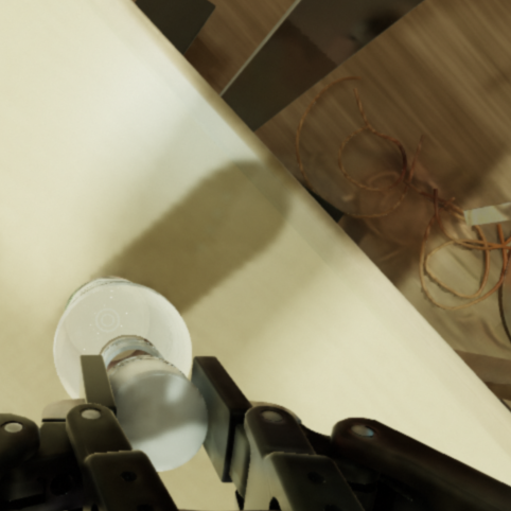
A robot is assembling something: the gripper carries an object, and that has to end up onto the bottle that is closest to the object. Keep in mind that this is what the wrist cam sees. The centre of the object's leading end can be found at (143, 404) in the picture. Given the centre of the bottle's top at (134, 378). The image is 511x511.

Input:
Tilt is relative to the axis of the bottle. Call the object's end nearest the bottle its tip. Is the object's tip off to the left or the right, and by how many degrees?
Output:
The left, 3°
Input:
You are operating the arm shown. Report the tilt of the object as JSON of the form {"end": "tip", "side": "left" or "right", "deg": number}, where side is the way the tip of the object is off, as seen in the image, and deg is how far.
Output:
{"end": "tip", "side": "left", "deg": 3}
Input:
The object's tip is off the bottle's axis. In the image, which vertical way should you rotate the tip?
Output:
Up
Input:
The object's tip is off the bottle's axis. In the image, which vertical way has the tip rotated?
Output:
Down
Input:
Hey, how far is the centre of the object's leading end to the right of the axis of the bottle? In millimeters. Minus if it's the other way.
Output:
1.1
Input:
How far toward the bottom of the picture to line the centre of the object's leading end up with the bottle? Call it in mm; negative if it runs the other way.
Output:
-3.9
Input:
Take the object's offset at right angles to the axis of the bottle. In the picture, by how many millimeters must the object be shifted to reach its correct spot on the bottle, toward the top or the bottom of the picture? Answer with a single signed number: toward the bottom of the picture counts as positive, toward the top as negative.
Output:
-3.9 mm
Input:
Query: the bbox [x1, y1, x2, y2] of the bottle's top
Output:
[100, 345, 168, 411]
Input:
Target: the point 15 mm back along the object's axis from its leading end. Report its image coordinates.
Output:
(152, 414)
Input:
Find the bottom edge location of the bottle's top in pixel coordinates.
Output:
(133, 411)
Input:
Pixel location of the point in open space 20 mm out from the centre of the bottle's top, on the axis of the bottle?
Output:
(140, 391)
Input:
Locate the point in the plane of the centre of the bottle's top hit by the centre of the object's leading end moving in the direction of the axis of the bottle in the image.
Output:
(137, 388)
